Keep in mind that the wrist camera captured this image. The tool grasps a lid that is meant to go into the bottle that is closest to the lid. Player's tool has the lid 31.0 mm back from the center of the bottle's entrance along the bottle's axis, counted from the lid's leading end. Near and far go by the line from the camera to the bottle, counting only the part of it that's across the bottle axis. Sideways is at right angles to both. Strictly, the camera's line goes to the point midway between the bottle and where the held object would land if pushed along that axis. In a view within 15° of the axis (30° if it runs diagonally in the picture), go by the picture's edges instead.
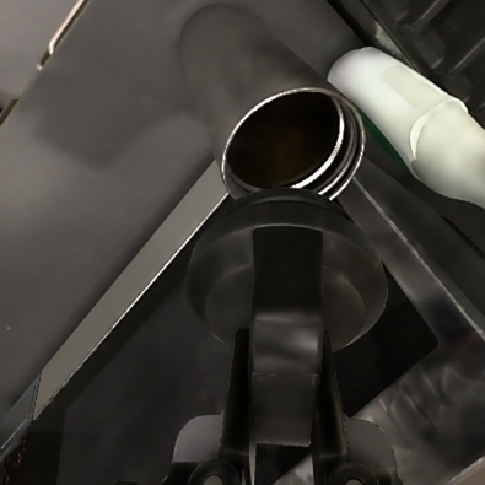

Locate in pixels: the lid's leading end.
(284, 241)

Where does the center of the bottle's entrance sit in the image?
(296, 159)

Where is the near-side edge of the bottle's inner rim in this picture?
(268, 101)

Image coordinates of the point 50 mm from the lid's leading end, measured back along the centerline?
(283, 353)

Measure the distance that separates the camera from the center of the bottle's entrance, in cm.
18.5 cm

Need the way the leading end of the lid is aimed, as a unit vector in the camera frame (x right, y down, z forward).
[0.05, -0.52, 0.85]

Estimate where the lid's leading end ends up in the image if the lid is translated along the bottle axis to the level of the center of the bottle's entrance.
(265, 199)

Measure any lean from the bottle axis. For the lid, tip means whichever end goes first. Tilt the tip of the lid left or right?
Left

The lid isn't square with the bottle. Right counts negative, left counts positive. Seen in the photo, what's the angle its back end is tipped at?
18°

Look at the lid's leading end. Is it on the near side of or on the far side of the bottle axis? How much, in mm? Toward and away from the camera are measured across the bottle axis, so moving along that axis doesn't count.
Far side, 12 mm

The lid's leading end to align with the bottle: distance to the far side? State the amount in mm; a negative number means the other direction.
-12

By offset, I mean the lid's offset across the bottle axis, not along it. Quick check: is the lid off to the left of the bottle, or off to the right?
It's off to the left.

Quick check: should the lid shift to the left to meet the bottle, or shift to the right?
It should shift to the right.
